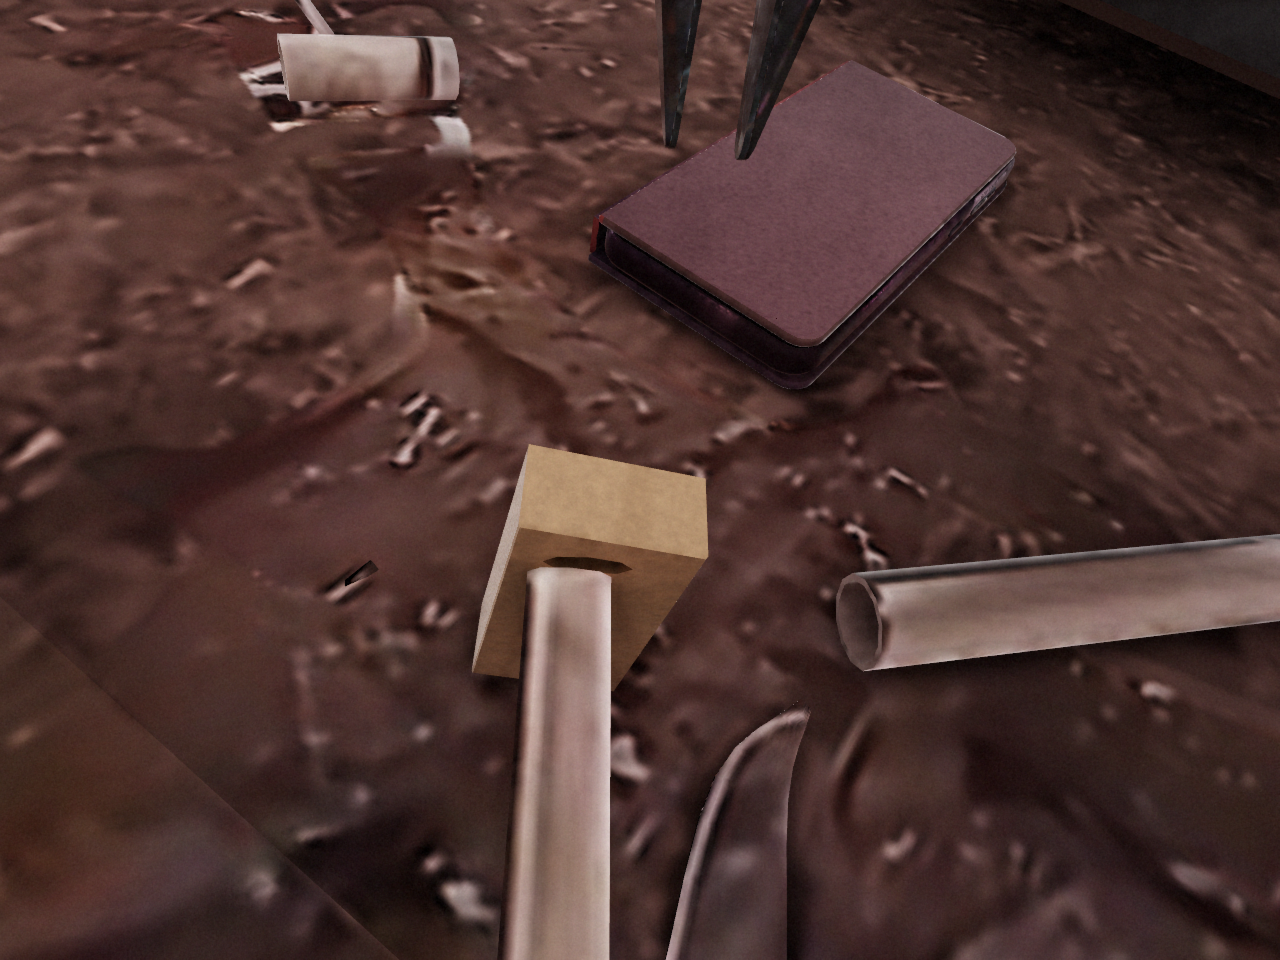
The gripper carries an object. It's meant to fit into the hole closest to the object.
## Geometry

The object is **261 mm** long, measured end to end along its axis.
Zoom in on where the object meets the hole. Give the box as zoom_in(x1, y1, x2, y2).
zoom_in(350, 510, 710, 870)
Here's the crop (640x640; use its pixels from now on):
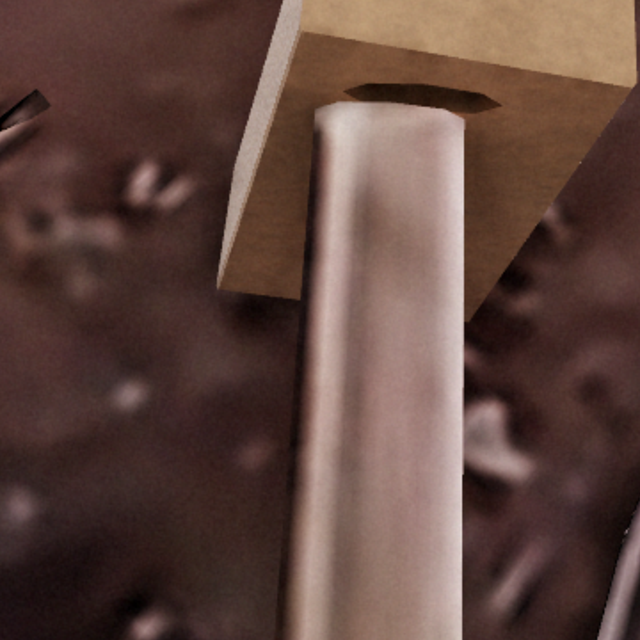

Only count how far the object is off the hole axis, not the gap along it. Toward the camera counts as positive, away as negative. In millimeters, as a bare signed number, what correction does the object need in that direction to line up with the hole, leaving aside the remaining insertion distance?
2.2

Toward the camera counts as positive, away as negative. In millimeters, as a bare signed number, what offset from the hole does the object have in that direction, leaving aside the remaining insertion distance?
-2.2
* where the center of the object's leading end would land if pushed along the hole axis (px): (390, 108)

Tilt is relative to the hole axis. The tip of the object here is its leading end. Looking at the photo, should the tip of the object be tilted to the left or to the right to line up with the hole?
To the right.

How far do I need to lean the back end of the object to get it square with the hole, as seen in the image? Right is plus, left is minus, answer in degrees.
-2°
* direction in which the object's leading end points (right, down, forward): [-0.02, -0.79, 0.61]
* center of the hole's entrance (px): (422, 98)

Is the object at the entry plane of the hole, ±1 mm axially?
yes

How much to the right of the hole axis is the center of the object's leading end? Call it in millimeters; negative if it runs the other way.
-2.9
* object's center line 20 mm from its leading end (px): (381, 316)

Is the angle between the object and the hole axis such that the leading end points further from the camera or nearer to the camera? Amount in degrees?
1 degree further

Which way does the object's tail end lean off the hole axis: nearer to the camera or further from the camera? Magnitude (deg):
1 degree nearer
